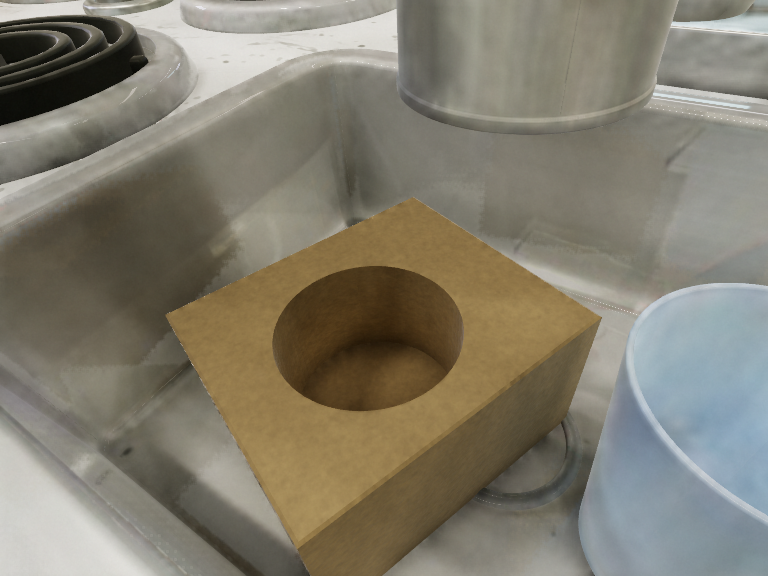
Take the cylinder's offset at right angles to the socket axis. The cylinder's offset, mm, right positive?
31 mm
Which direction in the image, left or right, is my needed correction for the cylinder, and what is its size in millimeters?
Left, 31 mm
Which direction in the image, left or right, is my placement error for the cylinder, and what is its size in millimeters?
Right, 31 mm
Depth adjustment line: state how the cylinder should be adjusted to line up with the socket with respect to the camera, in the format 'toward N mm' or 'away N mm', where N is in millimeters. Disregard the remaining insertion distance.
toward 12 mm
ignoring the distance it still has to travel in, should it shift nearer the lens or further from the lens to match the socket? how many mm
nearer the lens, 12 mm
